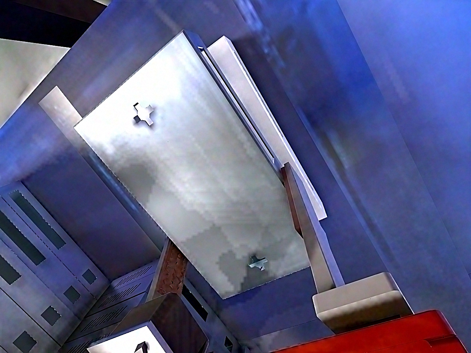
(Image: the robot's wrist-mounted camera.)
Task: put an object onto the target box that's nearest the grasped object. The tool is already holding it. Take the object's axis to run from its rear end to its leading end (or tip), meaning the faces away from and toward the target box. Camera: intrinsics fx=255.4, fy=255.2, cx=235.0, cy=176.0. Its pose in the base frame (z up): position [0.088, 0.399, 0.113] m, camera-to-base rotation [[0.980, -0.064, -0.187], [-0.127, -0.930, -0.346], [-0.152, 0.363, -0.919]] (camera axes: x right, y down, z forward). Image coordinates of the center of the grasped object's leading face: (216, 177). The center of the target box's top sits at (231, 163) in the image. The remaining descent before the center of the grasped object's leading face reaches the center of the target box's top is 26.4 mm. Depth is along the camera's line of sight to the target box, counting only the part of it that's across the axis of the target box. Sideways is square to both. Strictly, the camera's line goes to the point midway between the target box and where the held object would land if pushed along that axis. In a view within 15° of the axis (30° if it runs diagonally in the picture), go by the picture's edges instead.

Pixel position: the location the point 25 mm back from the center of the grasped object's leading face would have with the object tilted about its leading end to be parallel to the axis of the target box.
(207, 191)

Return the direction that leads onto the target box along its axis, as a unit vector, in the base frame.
[0.00, 0.00, -1.00]

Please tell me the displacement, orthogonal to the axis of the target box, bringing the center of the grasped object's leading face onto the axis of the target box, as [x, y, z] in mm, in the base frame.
[7.0, 2.1, 0.0]

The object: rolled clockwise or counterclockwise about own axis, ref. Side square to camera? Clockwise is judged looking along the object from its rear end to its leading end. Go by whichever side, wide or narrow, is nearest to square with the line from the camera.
Clockwise

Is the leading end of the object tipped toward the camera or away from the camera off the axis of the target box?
Toward

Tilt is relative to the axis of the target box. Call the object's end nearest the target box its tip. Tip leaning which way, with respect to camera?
Toward the camera.

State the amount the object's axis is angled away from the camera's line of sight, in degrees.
27°

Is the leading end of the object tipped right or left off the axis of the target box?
Left

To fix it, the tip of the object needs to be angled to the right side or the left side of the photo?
It needs to be angled to the right side.

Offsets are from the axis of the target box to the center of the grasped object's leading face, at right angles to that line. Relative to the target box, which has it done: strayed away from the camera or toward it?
away

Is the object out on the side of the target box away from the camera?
Yes

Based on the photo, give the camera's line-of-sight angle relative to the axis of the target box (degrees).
21°

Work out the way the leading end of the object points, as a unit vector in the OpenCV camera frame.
[0.14, -0.40, 0.90]

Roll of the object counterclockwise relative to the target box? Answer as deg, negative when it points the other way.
+2

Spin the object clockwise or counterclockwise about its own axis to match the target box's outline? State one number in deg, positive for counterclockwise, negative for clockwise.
-2

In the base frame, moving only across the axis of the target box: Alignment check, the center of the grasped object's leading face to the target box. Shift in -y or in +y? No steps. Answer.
+y

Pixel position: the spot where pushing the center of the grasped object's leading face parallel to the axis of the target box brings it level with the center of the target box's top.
(223, 166)

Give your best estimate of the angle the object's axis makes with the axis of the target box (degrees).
3°
